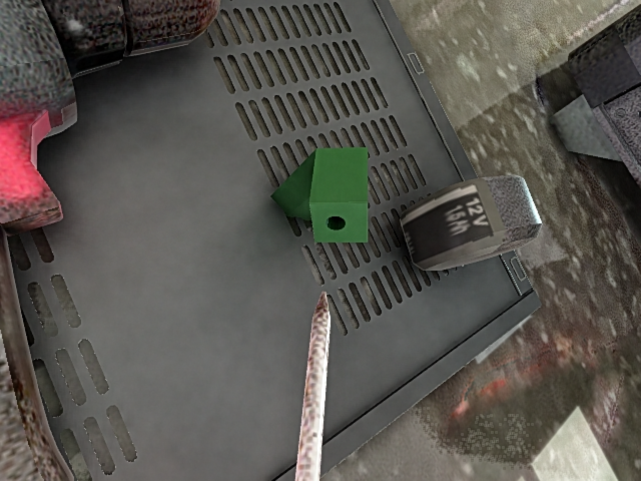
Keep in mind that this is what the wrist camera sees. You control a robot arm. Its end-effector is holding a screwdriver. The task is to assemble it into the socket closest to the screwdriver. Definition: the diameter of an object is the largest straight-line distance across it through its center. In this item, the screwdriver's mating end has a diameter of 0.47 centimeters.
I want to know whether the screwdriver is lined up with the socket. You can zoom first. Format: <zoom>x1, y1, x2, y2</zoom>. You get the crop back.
<zoom>250, 160, 490, 400</zoom>
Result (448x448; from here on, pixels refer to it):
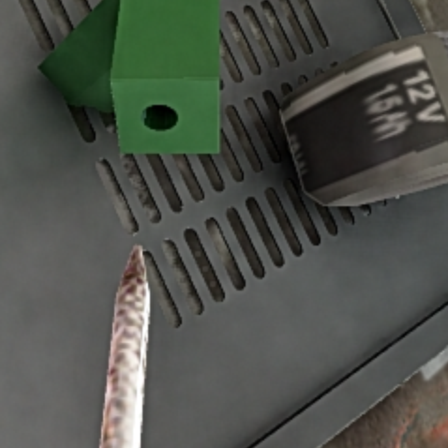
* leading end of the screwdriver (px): x=137, y=247
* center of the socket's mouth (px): x=159, y=117
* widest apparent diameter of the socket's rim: 37 px
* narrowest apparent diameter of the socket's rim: 26 px
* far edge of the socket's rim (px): x=158, y=130
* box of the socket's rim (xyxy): [140, 104, 178, 130]
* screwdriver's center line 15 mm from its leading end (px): x=130, y=330
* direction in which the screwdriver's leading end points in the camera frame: [0.08, -0.67, 0.74]
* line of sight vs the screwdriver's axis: 48.9°
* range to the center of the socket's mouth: 13.8 cm
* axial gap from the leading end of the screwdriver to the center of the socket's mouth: 26.7 mm
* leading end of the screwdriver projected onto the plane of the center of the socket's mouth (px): x=148, y=118
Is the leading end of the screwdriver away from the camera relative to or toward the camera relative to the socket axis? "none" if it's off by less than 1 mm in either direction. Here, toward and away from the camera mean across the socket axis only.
none
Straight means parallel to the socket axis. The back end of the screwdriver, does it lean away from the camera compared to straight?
No
